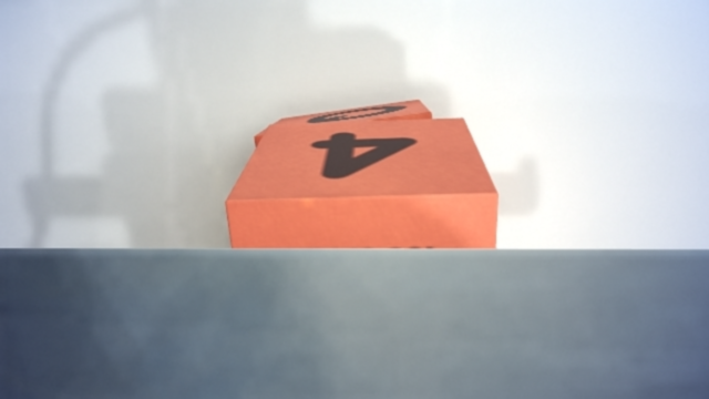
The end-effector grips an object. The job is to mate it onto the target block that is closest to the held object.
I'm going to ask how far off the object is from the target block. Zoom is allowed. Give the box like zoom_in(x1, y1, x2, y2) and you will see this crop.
zoom_in(140, 0, 510, 370)
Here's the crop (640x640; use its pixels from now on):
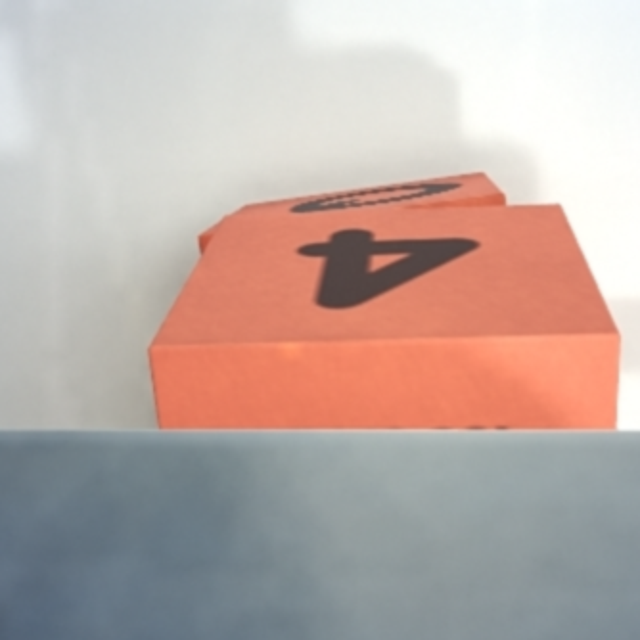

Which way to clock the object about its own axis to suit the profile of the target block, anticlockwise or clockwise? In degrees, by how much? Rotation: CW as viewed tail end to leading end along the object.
Anticlockwise, 6°

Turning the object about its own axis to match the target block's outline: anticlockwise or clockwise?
Anticlockwise

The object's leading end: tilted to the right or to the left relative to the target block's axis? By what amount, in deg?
0°

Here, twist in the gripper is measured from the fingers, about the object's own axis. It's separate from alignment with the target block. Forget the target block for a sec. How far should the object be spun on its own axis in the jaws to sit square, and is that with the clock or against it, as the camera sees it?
2 degrees with the clock

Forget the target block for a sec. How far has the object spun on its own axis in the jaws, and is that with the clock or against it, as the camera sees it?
2 degrees against the clock

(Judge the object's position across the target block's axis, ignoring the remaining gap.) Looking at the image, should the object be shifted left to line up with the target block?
Yes

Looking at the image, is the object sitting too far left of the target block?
No

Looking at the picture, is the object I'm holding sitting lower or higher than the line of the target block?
higher

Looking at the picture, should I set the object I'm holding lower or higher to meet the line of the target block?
lower

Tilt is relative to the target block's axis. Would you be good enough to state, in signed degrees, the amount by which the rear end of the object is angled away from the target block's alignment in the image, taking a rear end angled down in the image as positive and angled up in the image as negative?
+10°

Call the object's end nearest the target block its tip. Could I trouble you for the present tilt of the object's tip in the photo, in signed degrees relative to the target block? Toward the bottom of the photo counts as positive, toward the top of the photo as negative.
-10°

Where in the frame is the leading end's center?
(397, 362)

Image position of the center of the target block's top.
(371, 363)

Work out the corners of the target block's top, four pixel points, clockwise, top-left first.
(194, 234), (505, 189), (540, 487), (247, 523)

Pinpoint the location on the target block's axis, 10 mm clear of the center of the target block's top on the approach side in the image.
(368, 379)

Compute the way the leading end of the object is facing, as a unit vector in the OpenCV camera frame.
[0.04, -0.39, 0.92]

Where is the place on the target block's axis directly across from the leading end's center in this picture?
(369, 376)
